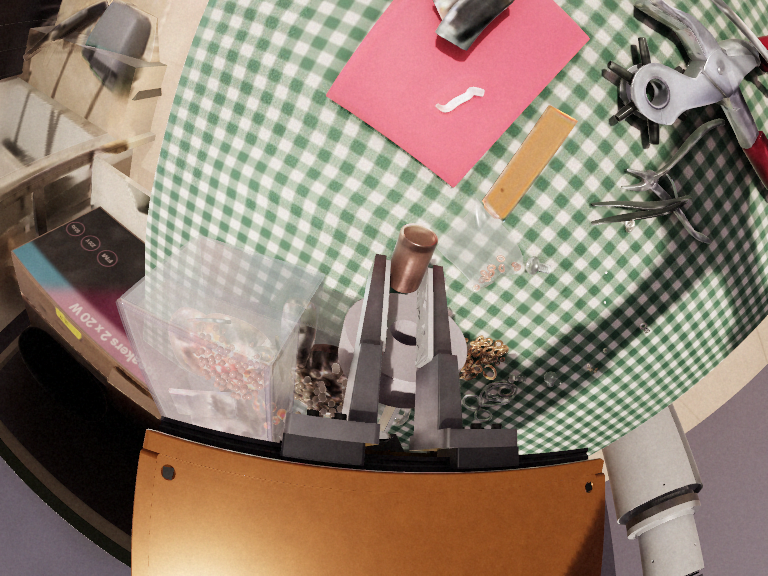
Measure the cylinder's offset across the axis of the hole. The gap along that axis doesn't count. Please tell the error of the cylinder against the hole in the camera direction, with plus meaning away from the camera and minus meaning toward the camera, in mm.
-5.0 mm
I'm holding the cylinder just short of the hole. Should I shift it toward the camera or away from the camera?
I should shift it away from the camera.
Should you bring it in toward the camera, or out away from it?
Out away from it
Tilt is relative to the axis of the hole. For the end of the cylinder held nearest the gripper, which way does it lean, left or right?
right
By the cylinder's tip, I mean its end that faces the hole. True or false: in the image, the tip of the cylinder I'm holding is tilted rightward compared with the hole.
False
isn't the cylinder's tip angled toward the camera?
no
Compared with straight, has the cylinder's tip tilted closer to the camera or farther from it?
Farther from the camera.
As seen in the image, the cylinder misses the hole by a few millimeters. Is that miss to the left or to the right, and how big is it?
To the left, 10.4 mm
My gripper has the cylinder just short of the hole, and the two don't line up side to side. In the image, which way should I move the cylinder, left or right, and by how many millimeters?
Right, 10.4 mm
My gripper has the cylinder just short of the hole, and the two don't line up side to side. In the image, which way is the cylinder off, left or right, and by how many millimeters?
Left, 10.4 mm
